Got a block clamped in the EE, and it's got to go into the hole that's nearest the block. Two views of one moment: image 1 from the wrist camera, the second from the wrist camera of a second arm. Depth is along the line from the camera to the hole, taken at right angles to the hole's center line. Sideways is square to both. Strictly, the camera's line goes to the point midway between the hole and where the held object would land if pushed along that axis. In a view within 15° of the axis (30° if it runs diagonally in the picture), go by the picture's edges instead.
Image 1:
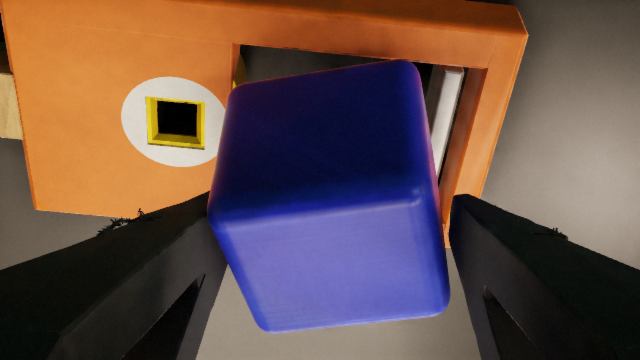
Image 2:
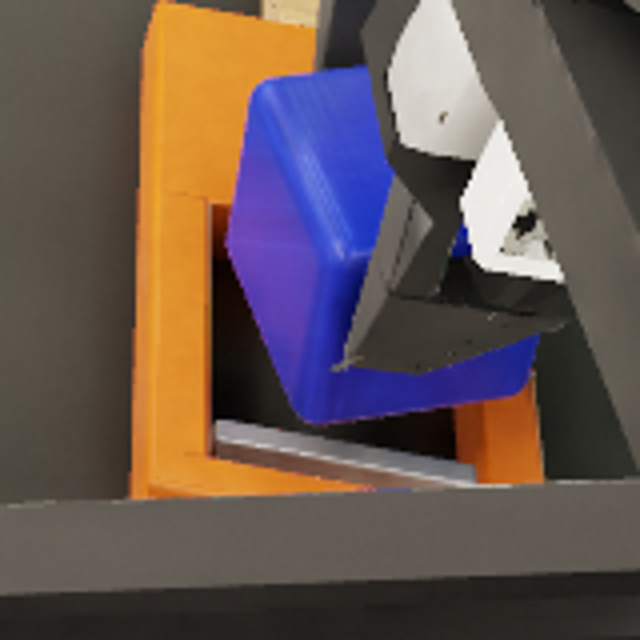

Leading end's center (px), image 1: (337, 133)
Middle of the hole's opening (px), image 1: (347, 140)
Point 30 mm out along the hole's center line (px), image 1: (347, 225)
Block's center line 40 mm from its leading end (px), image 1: (335, 270)
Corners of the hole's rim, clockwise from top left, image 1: (232, 43), (486, 69), (445, 223), (226, 202)
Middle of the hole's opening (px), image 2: (343, 346)
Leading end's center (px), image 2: (370, 323)
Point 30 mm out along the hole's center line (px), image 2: (387, 219)
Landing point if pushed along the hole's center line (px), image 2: (366, 337)
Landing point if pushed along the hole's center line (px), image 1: (337, 125)
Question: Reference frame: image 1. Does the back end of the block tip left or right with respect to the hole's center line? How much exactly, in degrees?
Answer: 0°
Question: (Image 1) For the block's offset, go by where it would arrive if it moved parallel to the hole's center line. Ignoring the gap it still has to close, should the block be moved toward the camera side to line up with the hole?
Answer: No
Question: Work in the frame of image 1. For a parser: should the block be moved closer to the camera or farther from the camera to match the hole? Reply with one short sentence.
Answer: It should be moved farther from the camera.
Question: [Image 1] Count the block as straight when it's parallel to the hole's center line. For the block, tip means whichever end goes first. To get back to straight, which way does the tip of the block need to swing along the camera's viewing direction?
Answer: Away from the camera
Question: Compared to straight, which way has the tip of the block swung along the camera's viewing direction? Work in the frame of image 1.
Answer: Toward the camera
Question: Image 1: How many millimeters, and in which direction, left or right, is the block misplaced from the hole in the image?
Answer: 2.4 mm, left
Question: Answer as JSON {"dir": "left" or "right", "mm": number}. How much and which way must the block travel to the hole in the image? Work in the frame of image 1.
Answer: {"dir": "right", "mm": 2.4}
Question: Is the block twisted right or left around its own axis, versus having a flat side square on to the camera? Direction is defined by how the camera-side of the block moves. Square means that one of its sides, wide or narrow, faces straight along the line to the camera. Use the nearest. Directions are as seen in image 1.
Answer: Left
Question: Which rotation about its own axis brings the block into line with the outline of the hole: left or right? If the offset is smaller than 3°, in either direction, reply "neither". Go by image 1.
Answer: Right
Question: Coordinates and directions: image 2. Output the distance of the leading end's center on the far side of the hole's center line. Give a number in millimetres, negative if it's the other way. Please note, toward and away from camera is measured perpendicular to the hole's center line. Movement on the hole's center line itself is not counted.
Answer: 3.8
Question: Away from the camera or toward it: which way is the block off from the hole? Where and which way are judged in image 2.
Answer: away
